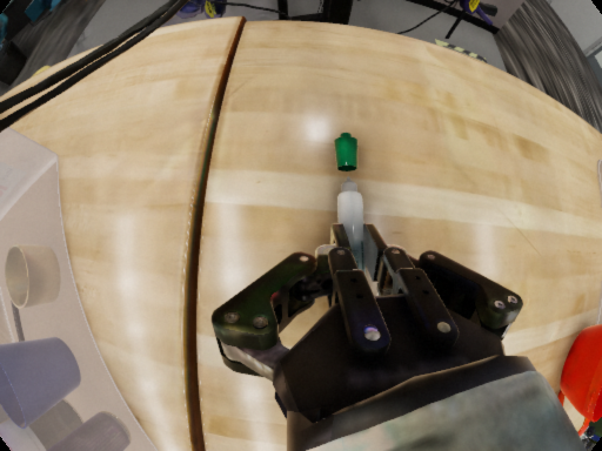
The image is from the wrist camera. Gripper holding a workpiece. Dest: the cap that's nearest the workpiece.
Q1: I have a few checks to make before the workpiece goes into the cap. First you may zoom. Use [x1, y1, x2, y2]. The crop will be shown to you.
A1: [280, 140, 400, 260]
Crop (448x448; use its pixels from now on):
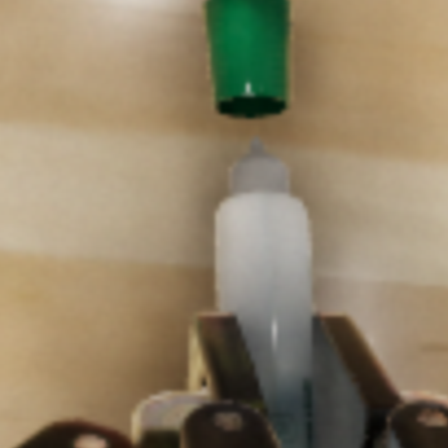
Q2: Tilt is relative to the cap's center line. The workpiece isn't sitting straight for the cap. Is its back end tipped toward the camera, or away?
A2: Toward
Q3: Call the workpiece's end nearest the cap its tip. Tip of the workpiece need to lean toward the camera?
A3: Yes
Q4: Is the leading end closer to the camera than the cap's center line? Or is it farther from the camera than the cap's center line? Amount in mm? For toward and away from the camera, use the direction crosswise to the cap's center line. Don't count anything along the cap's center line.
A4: Hard to tell from this view: somewhere between 4 mm closer and 8 mm farther. A closer look or another angle would help.
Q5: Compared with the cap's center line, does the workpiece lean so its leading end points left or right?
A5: left
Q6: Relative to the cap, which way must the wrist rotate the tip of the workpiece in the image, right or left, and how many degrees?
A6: Right, 2.0 degrees
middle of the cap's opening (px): (251, 106)
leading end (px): (255, 137)
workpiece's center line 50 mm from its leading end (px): (269, 388)
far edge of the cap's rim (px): (252, 117)
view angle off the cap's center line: 71.5°
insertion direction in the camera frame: [0.01, -1.00, 0.10]
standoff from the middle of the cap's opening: 6 mm
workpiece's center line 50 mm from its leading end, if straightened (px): (259, 395)
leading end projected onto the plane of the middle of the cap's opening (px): (254, 110)
